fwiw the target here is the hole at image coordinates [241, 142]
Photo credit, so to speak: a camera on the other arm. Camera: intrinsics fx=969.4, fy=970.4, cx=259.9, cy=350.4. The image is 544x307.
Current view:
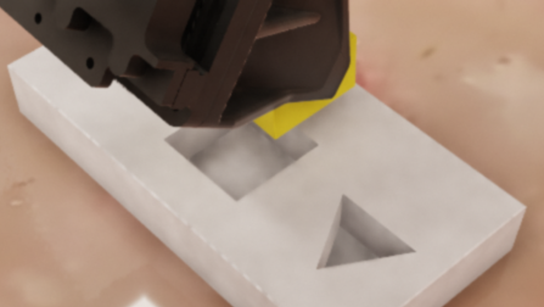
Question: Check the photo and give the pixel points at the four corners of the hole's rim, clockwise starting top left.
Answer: [163, 139], [245, 87], [319, 145], [236, 201]
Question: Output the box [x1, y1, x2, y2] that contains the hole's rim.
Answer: [163, 87, 319, 201]
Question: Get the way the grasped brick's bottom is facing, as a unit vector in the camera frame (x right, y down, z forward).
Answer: [0.06, 0.51, 0.86]
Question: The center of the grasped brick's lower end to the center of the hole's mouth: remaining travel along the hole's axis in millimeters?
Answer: 8.7 mm
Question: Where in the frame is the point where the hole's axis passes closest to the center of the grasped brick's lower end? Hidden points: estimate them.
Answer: [240, 120]
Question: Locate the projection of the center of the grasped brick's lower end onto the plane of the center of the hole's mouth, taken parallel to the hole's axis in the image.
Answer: [280, 106]
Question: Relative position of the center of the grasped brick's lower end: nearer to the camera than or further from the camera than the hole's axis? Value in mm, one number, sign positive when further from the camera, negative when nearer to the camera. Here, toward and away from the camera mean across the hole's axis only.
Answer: 15.5
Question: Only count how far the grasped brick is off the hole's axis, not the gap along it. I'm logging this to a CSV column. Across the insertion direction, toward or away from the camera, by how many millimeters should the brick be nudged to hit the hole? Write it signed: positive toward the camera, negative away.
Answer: 15.5
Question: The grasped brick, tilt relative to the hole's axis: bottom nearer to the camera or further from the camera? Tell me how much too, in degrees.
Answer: further, 2°
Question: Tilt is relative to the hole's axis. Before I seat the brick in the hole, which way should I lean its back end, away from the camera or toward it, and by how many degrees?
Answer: Away from the camera, by 2 degrees.
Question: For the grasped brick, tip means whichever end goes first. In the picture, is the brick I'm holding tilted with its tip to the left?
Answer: No
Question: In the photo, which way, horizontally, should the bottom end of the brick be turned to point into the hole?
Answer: Left
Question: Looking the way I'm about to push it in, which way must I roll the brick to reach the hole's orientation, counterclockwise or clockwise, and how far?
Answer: Counterclockwise, 3°.
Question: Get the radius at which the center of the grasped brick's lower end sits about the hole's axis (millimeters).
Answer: 19.7 mm
